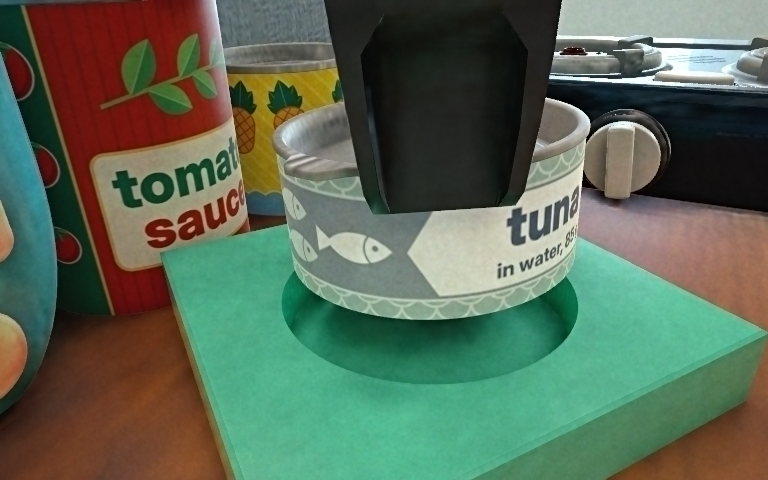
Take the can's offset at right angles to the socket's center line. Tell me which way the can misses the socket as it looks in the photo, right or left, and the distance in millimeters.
Right, 1 millimeter
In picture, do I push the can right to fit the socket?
No
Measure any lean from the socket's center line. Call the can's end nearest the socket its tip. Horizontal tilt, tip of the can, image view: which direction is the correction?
Left
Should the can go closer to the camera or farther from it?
Closer
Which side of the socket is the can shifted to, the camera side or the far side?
The far side, 7 mm.
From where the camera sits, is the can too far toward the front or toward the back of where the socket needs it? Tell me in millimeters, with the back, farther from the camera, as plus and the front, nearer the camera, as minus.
+7 mm
